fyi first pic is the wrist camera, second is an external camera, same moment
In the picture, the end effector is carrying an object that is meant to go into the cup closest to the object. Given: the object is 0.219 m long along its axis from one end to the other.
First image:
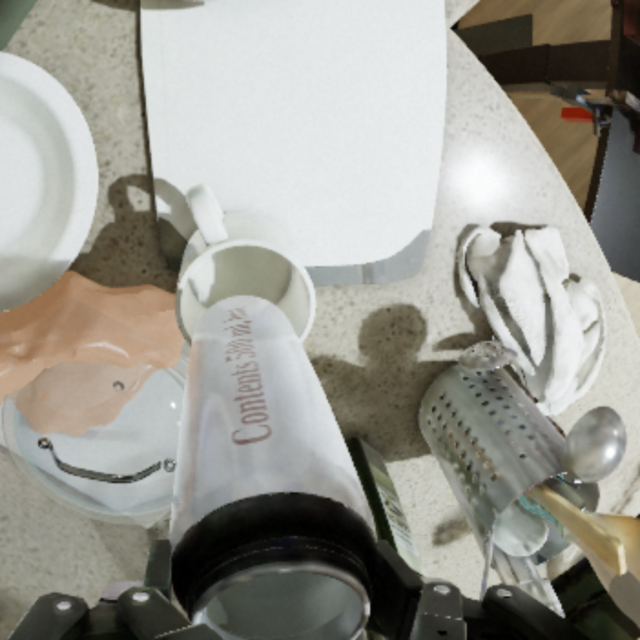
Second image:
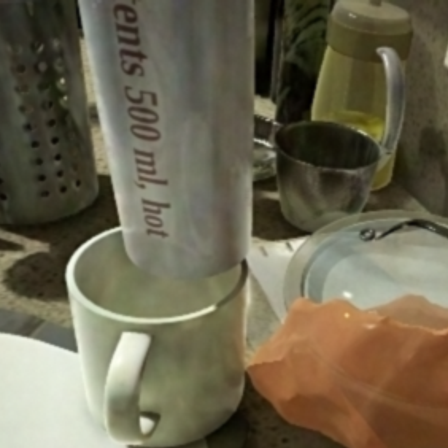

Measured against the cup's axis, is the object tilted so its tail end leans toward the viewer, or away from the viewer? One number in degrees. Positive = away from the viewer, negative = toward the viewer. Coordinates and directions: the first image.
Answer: -4

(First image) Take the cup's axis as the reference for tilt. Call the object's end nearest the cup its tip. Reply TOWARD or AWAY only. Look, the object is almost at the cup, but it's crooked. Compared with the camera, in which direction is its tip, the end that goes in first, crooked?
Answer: AWAY

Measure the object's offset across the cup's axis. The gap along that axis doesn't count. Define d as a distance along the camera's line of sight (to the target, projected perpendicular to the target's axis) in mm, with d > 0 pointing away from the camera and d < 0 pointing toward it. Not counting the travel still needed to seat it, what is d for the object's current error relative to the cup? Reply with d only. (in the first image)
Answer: 25

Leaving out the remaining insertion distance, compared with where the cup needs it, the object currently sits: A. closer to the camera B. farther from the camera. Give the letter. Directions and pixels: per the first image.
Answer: B

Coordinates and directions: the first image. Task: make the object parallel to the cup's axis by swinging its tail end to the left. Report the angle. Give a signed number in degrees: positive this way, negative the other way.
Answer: 1

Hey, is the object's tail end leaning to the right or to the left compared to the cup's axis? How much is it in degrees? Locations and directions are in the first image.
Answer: 1° right
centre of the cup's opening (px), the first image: (245,308)
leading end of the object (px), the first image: (243,344)
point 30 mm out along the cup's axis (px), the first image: (248,326)
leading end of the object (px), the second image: (190,240)
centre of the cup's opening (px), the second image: (161,266)
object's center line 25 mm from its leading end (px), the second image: (186,204)
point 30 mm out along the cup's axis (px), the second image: (158,219)
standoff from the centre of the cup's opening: 3 mm
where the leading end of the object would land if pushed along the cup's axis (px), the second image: (190,245)
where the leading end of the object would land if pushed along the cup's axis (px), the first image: (243,342)

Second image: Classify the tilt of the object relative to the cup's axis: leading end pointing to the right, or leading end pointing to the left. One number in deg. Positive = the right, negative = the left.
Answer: 3

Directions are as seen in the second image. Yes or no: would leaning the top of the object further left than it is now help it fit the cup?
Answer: no
